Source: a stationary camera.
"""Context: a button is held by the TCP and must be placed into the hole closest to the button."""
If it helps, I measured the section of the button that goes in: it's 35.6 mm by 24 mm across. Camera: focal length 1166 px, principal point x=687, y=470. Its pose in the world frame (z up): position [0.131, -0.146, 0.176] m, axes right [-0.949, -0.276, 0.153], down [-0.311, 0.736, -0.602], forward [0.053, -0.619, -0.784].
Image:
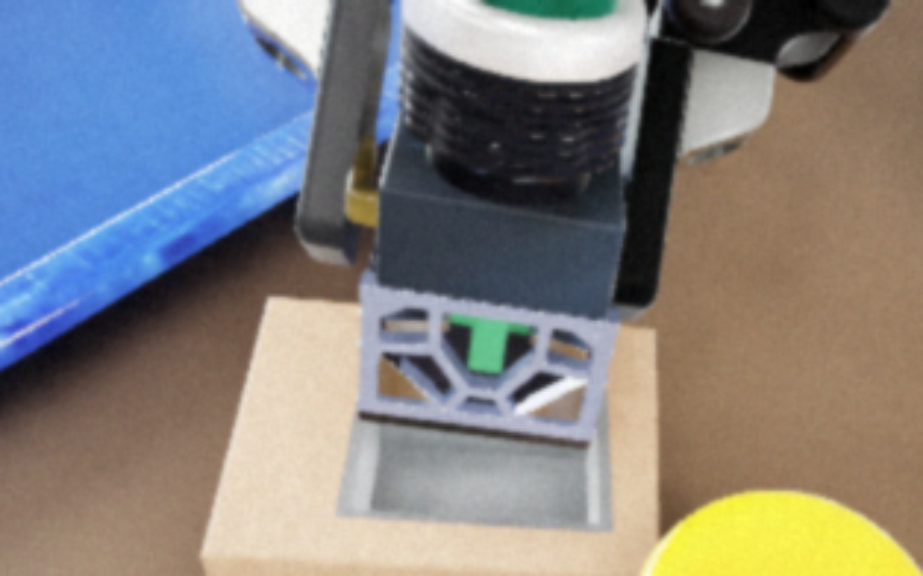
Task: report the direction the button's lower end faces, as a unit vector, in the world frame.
[0.03, 0.16, -0.99]
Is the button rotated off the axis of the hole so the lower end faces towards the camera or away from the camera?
Towards
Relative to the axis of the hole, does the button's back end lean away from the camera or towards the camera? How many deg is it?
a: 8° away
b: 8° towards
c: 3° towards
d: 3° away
a
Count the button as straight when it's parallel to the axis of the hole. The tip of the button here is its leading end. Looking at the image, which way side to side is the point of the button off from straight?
Left
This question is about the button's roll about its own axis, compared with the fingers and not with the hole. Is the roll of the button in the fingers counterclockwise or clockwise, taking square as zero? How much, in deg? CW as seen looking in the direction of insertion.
0°
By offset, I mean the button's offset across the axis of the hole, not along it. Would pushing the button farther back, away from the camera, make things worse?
Yes
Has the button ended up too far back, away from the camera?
Yes
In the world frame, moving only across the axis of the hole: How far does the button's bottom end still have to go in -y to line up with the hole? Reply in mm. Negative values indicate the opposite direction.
-2.0
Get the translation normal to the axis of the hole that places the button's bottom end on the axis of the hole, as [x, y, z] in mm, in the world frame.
[-1.4, 2.0, 0.0]
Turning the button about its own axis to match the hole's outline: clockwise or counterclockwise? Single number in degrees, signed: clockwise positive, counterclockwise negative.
-1
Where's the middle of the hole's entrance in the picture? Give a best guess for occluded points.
x=483, y=449
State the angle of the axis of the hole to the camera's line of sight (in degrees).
38°
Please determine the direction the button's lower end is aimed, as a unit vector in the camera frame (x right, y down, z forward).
[-0.22, 0.70, 0.67]
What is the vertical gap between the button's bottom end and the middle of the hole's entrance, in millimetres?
12.0 mm
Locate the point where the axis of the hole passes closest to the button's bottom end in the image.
x=484, y=402
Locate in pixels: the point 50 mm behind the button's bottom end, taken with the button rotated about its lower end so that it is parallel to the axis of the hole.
x=486, y=129
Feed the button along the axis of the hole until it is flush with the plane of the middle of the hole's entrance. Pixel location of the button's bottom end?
x=480, y=437
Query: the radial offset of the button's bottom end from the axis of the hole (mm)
2.4 mm
